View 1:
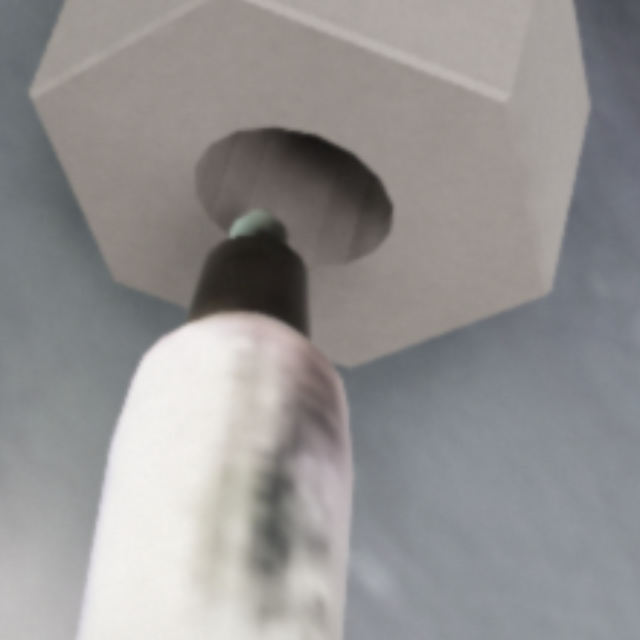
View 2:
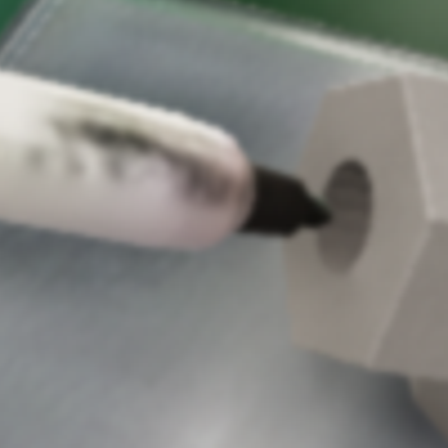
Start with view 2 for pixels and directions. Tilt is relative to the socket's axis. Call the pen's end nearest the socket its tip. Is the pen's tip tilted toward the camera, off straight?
No.

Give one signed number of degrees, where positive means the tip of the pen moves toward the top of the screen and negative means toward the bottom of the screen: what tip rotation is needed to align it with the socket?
2

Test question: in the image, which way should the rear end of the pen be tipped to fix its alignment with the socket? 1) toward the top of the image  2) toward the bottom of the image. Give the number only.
2

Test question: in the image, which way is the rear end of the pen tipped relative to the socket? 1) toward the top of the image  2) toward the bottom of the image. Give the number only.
1

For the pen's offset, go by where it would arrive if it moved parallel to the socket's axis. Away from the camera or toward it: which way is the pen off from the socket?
away

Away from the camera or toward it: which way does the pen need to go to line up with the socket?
toward

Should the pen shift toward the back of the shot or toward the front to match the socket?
Toward the front
